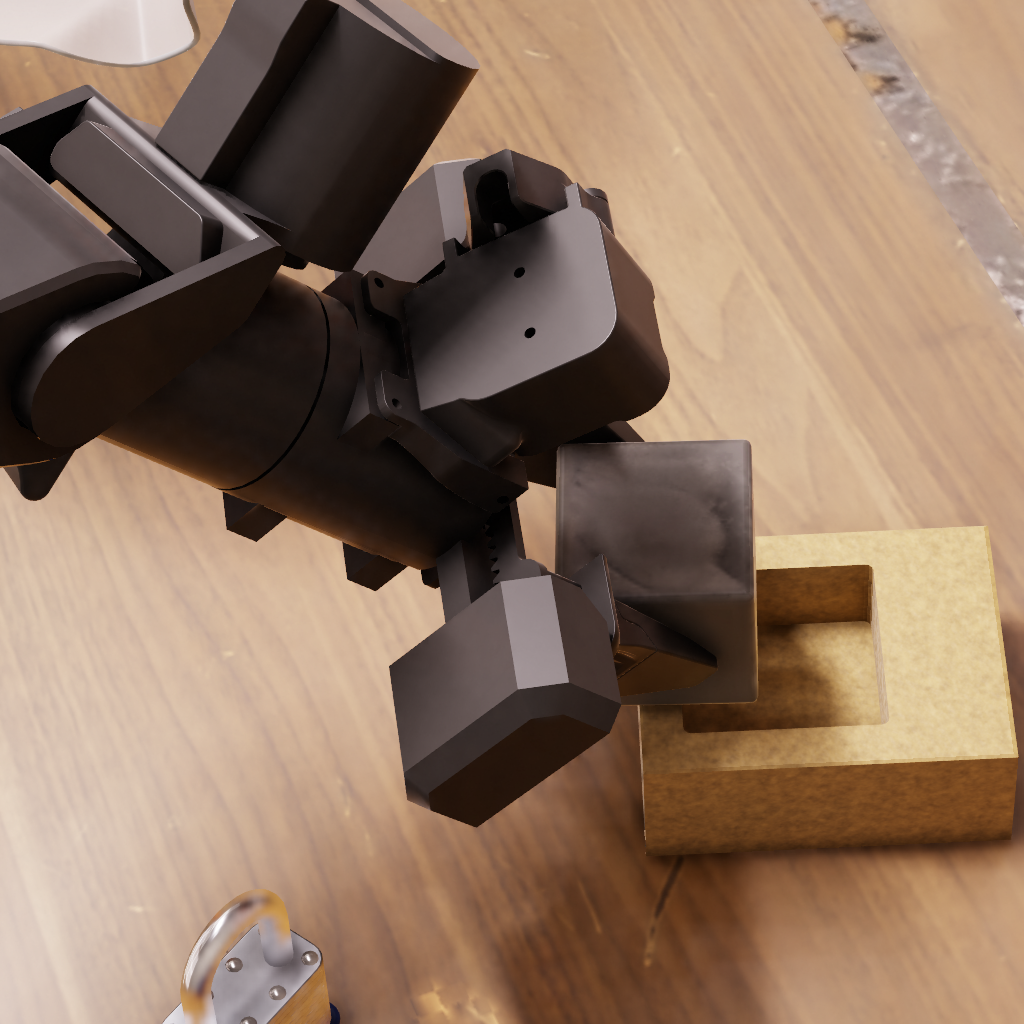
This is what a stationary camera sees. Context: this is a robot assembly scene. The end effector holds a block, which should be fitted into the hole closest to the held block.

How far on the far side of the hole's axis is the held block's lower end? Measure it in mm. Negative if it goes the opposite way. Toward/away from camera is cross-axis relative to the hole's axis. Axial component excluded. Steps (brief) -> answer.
Bottom at (662, 627), hole at (779, 647)
Gap along the axis ≈ 5.6 mm
Pushed straight in, it lands at (662, 639)
Its miss has a component of 8.4 px further from the camera
Scale that way ≈ 2.78 px/mm
Offset = 8.4 / 2.78 = 3.0 mm
Final answer: +3.0
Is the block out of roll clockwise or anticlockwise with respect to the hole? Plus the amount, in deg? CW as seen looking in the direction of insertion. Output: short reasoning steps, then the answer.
Across its bottom, its midline runs from (567, 629) to (756, 625)
Matched to the hole, that would run from (567, 633) to (756, 621)
So it's rolled about 3° clockwise
Final answer: 3° clockwise
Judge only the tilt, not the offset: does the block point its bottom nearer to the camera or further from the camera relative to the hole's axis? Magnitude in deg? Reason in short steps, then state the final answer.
Bottom at (662, 627)
50 mm back along its center line: (654, 525)
If it were straight, that would be at (659, 514)
The difference has a component of 10.6 px nearer to the camera
At about 2.81 px/mm, that's 10.6 / 2.81 = 3.8 mm
Its back end leans asin(3.8 / 50) = 4° that way, so its bottom points further from the camera
Final answer: 4° further
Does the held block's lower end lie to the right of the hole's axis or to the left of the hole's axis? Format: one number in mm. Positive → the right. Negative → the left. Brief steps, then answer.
Bottom at (662, 627), hole at (779, 647)
Gap along the axis ≈ 5.6 mm
Pushed straight in, it lands at (662, 639)
Its miss has a component of 117.4 px to the left
Scale that way ≈ 3.53 px/mm
Offset = 117.4 / 3.53 = 33.3 mm
Final answer: -33.3
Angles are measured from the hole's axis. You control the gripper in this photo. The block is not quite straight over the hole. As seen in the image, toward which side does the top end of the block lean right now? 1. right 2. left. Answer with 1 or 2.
2
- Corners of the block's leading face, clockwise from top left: (568, 552), (755, 547), (758, 705), (566, 709)
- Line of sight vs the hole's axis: 38°
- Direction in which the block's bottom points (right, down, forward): [0.07, 0.58, 0.81]
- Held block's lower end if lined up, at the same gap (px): (779, 635)
